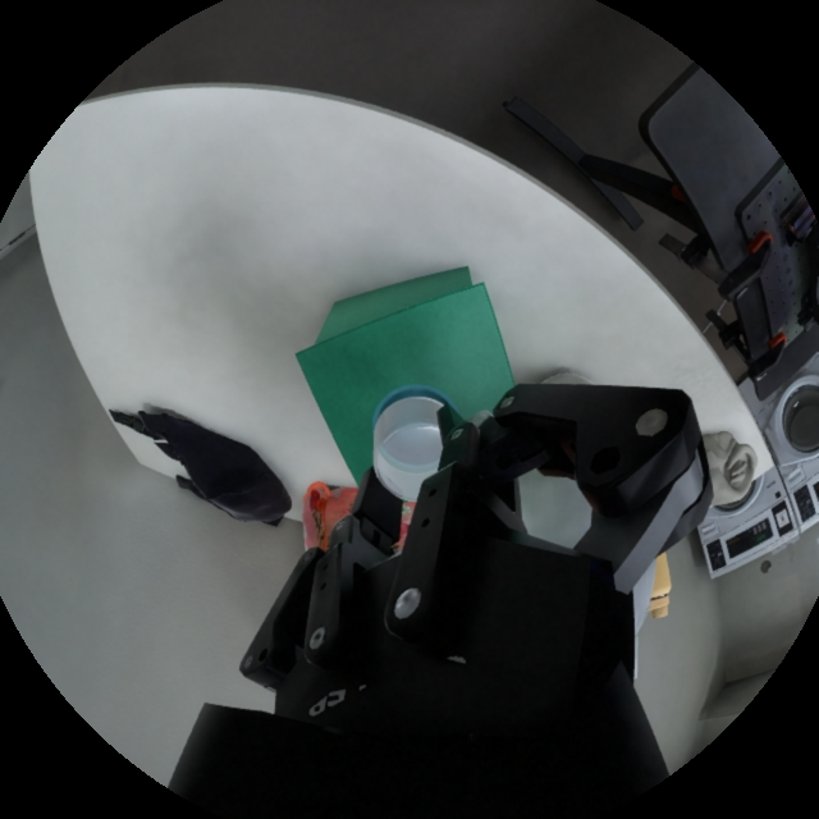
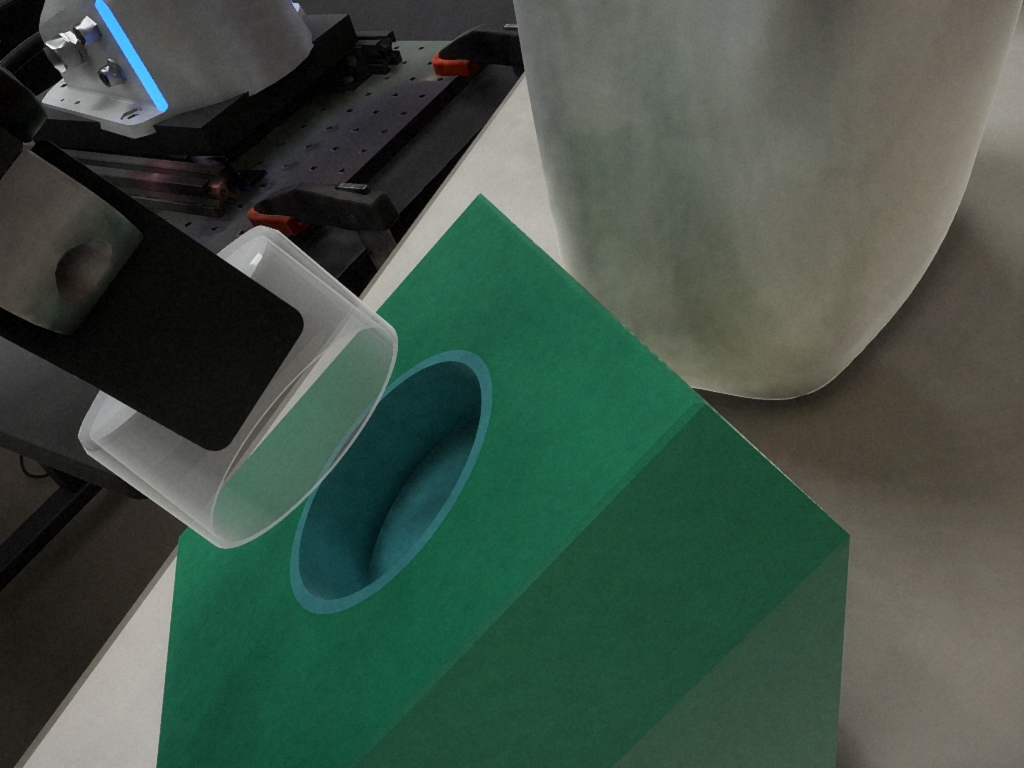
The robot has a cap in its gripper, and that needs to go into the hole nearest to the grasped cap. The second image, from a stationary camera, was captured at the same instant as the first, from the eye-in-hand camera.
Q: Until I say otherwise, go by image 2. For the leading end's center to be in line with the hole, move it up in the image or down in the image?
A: up
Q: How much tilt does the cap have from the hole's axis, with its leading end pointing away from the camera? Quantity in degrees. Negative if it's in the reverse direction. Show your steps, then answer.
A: Leading end at x=302, y=430
10 mm back along its center line: x=254, y=394
If it were straight, that would be at x=252, y=398
The difference has a component of 0.4 px away from the camera
At about 1.73 px/mm, that's 0.4 / 1.73 = 0.2 mm
Its rear end leans asin(0.2 / 10) = 1° that way, so its leading end points towards the camera
Final answer: -1
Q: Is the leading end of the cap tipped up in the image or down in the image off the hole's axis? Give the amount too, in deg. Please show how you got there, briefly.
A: Leading end at x=302, y=430
10 mm back along its center line: x=254, y=394
If it were straight, that would be at x=252, y=398
The difference has a component of 4.9 px up in the image
At about 6.27 px/mm, that's 4.9 / 6.27 = 0.8 mm
Its rear end leans asin(0.8 / 10) = 5° that way, so its leading end points down in the image
Final answer: down, 5°
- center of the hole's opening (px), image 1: x=417, y=428
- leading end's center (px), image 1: x=417, y=438
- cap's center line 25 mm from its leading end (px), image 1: x=420, y=463
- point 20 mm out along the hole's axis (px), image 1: x=416, y=444
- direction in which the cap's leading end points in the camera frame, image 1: [-0.04, -0.38, 0.93]
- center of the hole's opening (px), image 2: x=385, y=473
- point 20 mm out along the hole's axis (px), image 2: x=292, y=413
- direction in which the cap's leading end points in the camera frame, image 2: [0.66, 0.61, 0.45]
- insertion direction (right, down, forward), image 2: [0.69, 0.54, 0.48]
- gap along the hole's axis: 16.6 mm
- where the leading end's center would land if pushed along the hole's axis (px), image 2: x=378, y=478
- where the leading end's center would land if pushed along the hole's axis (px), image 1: x=417, y=425
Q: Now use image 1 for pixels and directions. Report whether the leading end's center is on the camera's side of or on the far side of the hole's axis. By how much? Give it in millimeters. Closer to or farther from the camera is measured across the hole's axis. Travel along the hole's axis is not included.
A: camera's side, 2.0 mm
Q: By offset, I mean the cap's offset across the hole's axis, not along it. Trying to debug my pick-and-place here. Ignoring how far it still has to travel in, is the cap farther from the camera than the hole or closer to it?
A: Closer
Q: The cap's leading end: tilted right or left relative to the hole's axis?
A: left
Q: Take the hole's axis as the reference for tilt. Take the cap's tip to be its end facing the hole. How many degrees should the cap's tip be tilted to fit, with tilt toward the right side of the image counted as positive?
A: 4°
